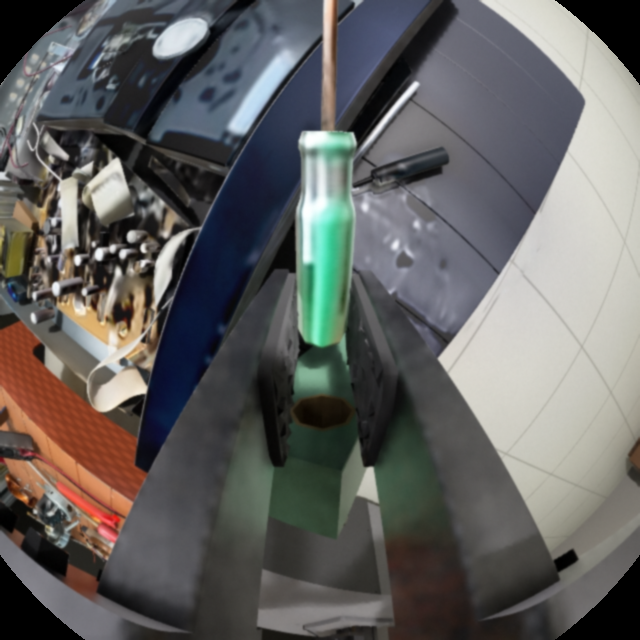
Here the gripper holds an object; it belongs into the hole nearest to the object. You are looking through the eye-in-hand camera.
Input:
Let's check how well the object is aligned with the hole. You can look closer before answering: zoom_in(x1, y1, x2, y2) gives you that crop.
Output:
zoom_in(170, 160, 500, 490)
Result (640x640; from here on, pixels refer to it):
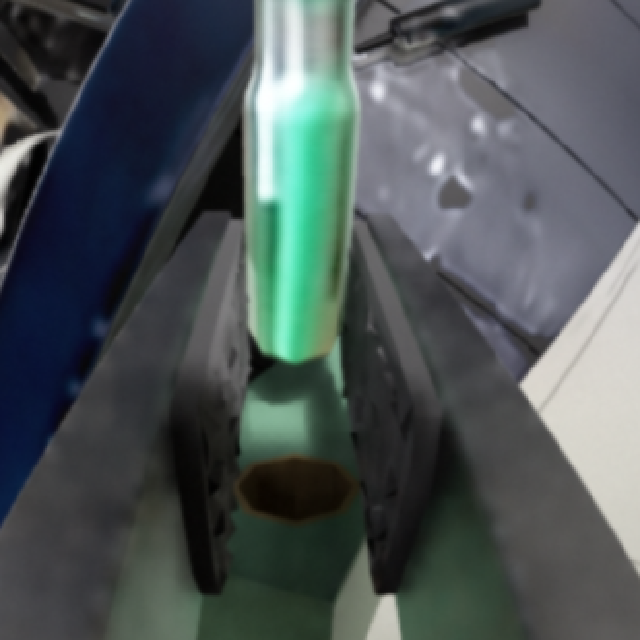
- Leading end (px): (295, 338)
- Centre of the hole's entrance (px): (295, 486)
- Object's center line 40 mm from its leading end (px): (303, 72)
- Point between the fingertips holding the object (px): (295, 294)
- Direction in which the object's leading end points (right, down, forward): [-0.02, 0.77, 0.64]
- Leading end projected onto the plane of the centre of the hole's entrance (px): (295, 480)
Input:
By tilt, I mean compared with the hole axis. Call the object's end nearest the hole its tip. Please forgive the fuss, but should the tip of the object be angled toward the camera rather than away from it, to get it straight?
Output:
Yes
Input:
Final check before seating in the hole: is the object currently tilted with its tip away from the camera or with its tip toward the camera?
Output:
It is tilted with its tip 25.0° away from the camera.
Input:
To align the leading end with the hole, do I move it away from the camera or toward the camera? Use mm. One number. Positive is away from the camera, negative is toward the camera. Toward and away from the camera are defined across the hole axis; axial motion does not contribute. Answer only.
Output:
-2
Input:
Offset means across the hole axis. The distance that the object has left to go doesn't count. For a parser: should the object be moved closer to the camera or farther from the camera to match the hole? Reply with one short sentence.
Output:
It should be moved closer to the camera.
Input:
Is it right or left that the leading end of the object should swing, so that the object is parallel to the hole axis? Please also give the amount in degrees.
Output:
Right, 1.3 degrees
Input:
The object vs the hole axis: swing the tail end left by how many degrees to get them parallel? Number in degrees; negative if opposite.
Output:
+1.3
